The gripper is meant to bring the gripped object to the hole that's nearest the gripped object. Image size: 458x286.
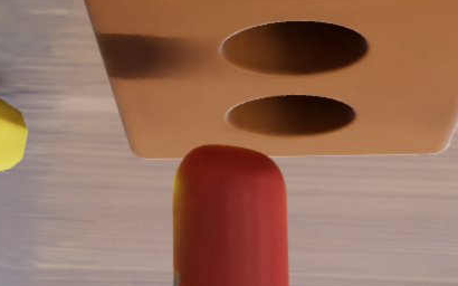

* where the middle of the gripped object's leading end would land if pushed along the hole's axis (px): (226,55)
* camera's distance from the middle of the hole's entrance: 17.6 cm
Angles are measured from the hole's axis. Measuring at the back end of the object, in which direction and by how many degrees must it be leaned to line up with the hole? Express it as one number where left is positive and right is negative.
-5°
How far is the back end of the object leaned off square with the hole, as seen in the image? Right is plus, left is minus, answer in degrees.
-5°
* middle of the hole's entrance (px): (293,50)
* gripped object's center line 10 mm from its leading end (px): (223,223)
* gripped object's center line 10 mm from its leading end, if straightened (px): (230,223)
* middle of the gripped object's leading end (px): (228,150)
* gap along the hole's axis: 13.8 mm
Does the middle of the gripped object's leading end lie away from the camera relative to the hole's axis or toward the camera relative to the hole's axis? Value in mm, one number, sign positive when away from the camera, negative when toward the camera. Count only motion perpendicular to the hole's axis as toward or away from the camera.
1.1
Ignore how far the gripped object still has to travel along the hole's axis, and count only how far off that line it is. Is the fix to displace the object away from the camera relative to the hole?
No
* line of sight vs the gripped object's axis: 71 deg
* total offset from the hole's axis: 9.3 mm
